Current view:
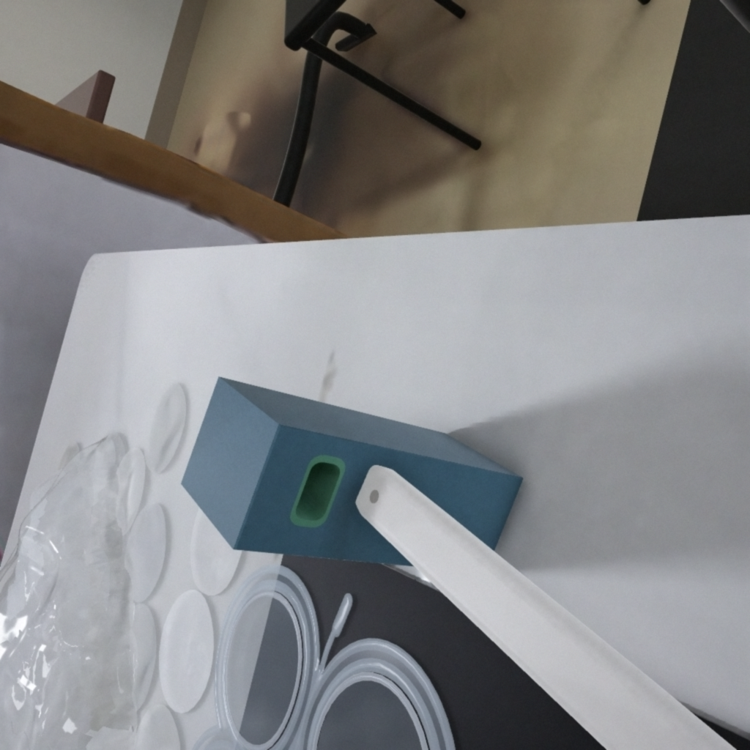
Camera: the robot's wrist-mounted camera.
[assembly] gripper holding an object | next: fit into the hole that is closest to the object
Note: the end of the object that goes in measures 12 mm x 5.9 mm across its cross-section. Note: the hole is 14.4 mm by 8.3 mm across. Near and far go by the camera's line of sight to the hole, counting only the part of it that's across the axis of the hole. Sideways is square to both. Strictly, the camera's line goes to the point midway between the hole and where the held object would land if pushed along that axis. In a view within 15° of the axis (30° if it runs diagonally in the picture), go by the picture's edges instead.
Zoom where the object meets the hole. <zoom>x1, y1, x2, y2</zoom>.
<zoom>250, 320, 540, 610</zoom>
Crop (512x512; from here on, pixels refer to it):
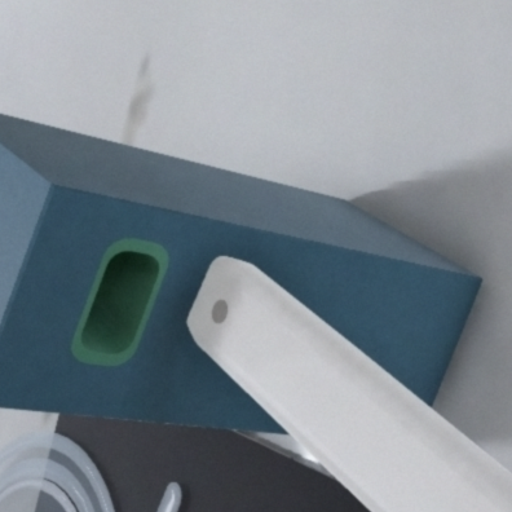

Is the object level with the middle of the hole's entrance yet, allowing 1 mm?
No
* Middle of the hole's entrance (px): [120, 302]
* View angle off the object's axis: 41°

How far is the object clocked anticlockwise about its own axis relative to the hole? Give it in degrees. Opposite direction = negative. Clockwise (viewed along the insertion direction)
-2

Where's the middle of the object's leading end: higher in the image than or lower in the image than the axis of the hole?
Higher

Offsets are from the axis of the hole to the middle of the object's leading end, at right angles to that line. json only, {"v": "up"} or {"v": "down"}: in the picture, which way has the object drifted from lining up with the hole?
{"v": "up"}
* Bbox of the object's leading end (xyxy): [183, 252, 236, 328]

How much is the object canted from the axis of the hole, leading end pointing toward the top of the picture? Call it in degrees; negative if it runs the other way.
2

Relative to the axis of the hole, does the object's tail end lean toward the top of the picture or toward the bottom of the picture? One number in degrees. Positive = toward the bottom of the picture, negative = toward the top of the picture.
2
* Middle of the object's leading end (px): [209, 290]

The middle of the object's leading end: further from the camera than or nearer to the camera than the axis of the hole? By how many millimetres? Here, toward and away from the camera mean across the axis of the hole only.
3 mm further

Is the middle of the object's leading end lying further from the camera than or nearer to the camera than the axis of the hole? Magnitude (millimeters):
3 mm further

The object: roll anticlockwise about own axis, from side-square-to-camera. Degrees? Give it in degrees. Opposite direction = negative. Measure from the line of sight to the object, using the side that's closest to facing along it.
22
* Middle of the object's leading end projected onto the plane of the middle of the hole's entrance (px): [174, 263]
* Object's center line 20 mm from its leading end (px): [295, 365]
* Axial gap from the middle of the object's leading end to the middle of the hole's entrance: 9 mm
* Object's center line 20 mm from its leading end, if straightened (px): [300, 360]
